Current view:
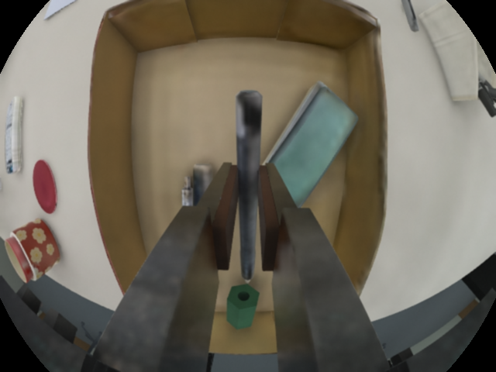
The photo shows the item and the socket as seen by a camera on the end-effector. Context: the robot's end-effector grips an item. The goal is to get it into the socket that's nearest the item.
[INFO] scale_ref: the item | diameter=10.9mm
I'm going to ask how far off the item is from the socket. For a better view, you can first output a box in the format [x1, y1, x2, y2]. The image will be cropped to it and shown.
[190, 240, 290, 340]
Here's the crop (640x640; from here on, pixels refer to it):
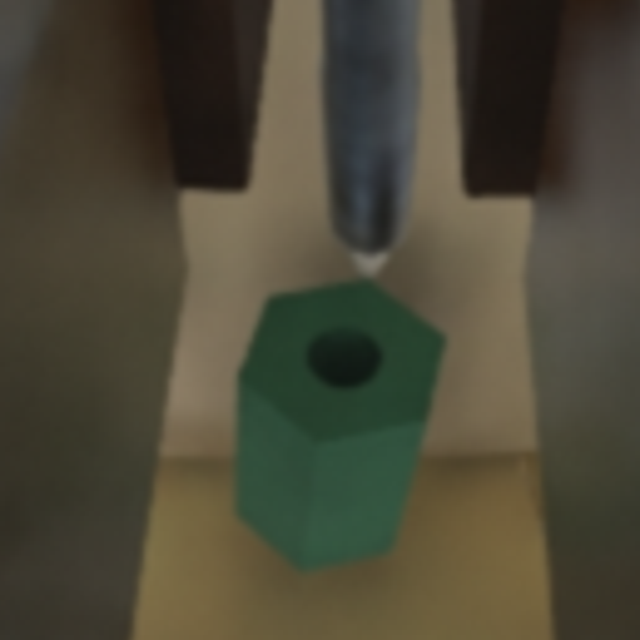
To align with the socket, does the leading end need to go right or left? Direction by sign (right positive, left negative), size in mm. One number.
-1.9
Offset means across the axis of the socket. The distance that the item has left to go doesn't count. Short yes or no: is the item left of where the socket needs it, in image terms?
No
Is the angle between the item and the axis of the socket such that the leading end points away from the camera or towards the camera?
away
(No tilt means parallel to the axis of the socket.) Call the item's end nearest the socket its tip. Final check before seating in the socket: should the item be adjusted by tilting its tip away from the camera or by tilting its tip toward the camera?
It should be adjusted by tilting its tip 14.9° toward the camera.
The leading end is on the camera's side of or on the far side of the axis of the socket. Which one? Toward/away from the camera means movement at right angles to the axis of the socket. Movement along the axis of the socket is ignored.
far side
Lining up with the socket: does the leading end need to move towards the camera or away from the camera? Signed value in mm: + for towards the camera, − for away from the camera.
+3.8
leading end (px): (369, 275)
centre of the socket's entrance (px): (344, 357)
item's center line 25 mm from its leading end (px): (369, 205)
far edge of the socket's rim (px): (348, 328)
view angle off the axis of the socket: 32.4°
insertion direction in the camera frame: [-0.09, 0.91, 0.41]
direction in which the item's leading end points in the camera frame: [0.00, 0.78, 0.62]
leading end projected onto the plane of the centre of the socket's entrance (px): (359, 339)
